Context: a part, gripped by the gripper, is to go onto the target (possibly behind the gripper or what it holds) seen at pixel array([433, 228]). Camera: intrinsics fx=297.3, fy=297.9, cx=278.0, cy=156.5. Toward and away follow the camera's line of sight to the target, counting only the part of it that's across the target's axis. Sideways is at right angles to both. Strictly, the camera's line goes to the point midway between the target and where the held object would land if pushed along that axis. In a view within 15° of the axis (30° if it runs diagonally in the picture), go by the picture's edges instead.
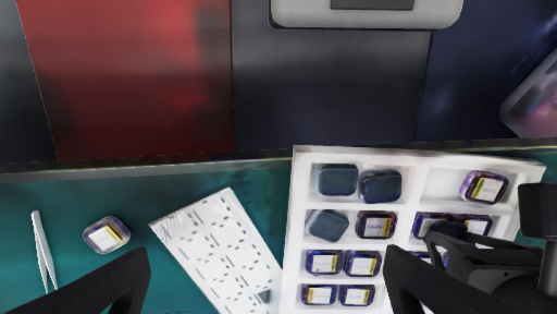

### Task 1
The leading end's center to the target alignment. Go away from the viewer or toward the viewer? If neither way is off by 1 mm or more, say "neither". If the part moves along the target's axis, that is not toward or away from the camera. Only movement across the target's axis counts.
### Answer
toward
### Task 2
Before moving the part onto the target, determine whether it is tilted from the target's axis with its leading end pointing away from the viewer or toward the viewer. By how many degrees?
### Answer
toward, 5°
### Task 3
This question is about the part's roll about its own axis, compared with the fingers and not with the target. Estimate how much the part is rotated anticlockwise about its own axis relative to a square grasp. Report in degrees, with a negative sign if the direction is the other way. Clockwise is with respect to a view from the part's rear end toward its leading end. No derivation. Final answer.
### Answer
-7
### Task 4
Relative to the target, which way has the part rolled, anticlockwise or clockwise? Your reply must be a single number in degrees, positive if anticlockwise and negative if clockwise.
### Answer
-9
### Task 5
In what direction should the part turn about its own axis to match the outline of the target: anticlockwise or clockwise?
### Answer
anticlockwise
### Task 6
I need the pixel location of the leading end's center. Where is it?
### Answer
x=445, y=233
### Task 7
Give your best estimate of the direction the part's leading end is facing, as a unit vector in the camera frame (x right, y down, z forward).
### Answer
[-0.03, -0.50, 0.87]
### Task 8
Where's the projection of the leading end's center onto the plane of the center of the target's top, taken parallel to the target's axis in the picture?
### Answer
x=443, y=232
